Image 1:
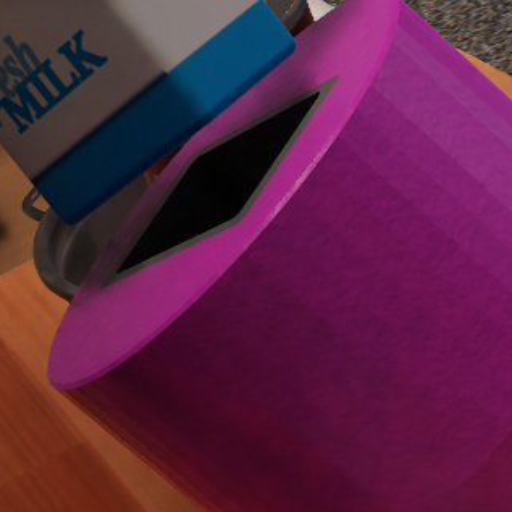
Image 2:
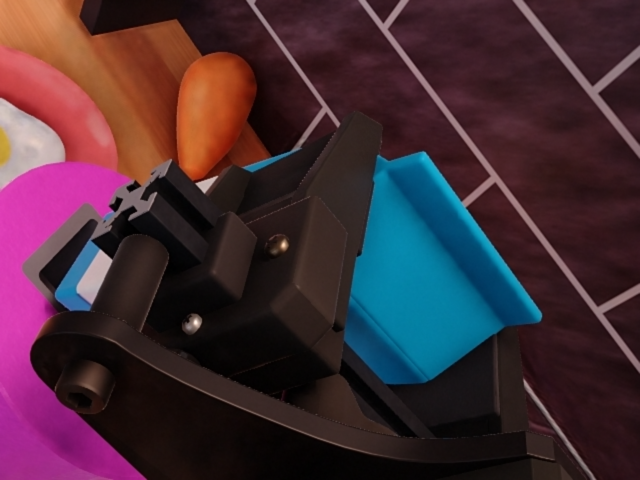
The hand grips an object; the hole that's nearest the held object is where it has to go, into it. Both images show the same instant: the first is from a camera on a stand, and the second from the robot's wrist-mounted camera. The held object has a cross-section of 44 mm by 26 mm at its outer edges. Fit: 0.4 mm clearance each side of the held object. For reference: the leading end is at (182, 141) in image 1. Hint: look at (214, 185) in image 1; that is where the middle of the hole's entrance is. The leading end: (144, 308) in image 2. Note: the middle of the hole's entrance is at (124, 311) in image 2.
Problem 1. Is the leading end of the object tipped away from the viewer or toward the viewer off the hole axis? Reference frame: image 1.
Toward
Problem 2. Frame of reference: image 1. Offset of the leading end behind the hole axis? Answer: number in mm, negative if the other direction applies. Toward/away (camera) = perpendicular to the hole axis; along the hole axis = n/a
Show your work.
Image 1: leading end at (182, 141), hole at (214, 185)
Image 2: leading end at (144, 308), hole at (124, 311)
Let g be the gap along the axis, d the offset away from image 1's camera, and s the offset downward in image 1
s ≈ -2.0 mm
In image 1 it looks 8.6 mm out along the axis: 0.98 g + 0.21 d = 8.6
In image 2 it looks 1.3 mm across the axis (down is positive): 0.99 d + 0.12 s = 1.3
Solving: g = 8.4 mm, d = 1.6 mm
Answer: 1.6
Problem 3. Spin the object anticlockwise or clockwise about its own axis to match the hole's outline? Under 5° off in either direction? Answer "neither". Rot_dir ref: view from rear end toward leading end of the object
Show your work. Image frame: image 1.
Across its leading end, its midline runs from (135, 180) to (227, 103)
Matched to the hole, that would run from (127, 186) to (236, 97)
So it's rolled about 13° anticlockwise
Answer: Clockwise
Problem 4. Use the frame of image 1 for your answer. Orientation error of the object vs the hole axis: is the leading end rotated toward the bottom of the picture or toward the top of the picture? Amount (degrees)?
Down, 10°
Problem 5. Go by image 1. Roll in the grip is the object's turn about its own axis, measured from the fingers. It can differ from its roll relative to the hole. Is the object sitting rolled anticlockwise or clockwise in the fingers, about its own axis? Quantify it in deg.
Anticlockwise, 1°
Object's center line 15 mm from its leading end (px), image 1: (124, 67)
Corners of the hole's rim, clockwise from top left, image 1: (195, 158), (323, 88), (236, 216), (113, 275)
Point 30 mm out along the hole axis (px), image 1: (75, 64)
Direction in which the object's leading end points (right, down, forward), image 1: [0.62, 0.78, 0.07]
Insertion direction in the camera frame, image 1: [0.75, 0.62, 0.23]
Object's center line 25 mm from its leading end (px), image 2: (212, 295)
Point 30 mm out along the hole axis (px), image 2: (211, 271)
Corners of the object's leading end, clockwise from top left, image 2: (105, 211), (222, 317), (182, 401), (49, 296)
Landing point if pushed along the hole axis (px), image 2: (121, 319)
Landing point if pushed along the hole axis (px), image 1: (221, 175)
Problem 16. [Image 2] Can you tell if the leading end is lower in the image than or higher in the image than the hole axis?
Lower
